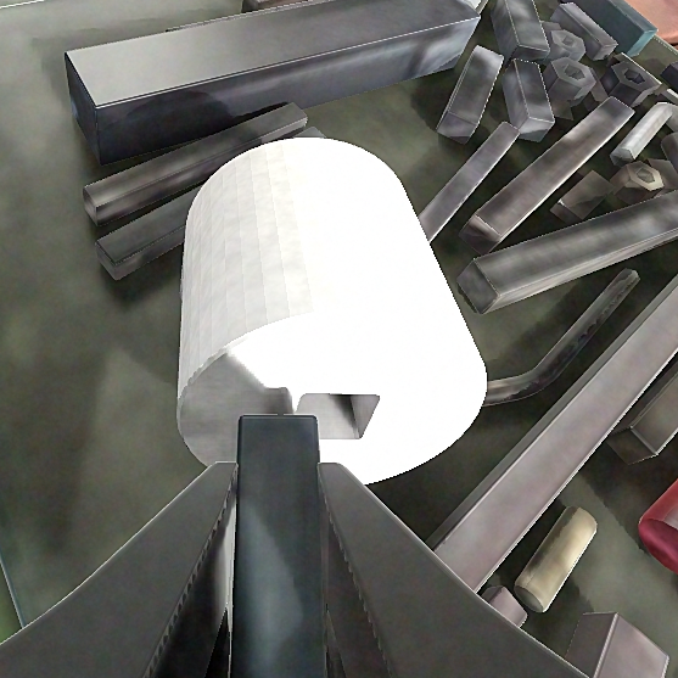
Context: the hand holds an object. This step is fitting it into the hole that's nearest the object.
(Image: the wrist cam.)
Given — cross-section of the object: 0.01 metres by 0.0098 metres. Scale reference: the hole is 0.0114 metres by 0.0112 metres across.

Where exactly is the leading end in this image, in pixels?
[278, 426]
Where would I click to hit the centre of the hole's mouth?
[333, 417]
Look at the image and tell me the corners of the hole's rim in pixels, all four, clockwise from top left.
[301, 392], [382, 394], [360, 440], [286, 439]
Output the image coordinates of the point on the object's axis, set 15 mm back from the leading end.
[278, 558]
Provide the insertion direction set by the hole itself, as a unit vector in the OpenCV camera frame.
[-0.08, -0.64, 0.76]
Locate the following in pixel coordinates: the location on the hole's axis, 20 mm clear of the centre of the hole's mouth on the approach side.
[362, 572]
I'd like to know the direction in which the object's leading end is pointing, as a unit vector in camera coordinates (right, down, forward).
[0.01, -0.80, 0.60]
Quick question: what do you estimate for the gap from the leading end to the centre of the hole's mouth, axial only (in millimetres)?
3.8
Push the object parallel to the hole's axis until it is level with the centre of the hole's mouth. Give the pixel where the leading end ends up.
[275, 401]
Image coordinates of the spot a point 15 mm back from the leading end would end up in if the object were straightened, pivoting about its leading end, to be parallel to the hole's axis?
[291, 549]
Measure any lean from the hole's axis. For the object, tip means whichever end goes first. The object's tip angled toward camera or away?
toward
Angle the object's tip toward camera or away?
away
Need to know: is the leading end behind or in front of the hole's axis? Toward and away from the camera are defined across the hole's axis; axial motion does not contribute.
In front
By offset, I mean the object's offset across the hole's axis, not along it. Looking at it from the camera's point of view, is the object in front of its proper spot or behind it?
front
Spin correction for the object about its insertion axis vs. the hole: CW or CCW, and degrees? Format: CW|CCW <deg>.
CW 10
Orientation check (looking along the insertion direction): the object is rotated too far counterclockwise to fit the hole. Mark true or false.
True
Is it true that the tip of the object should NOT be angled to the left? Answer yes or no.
no
